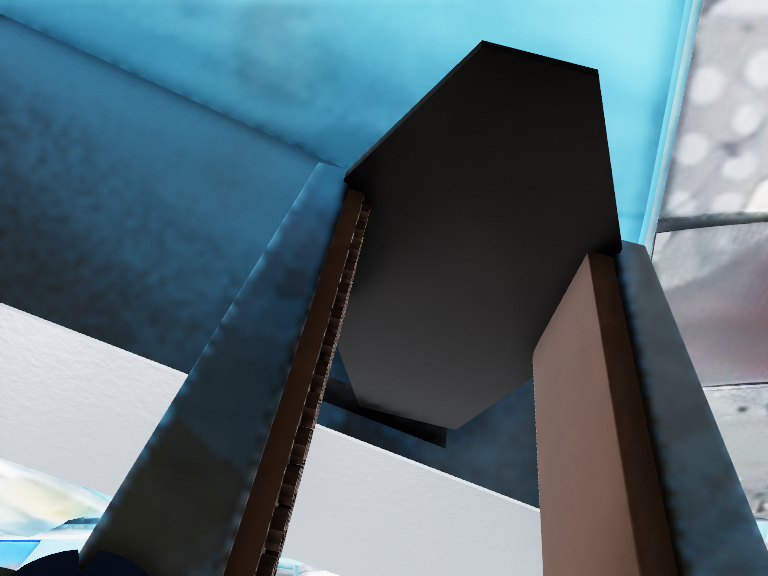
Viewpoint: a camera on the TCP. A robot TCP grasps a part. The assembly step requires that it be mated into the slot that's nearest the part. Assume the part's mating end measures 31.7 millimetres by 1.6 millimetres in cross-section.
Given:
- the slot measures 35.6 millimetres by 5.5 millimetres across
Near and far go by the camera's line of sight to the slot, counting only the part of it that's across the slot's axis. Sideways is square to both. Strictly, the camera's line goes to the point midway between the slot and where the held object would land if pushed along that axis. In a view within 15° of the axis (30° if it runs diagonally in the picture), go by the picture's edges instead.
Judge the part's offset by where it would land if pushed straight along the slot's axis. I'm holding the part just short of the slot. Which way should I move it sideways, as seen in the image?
Left.
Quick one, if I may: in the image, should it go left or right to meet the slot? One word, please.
left
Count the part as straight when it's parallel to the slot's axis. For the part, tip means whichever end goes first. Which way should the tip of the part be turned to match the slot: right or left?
Left
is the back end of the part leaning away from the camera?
no
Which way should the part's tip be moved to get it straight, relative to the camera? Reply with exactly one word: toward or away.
toward
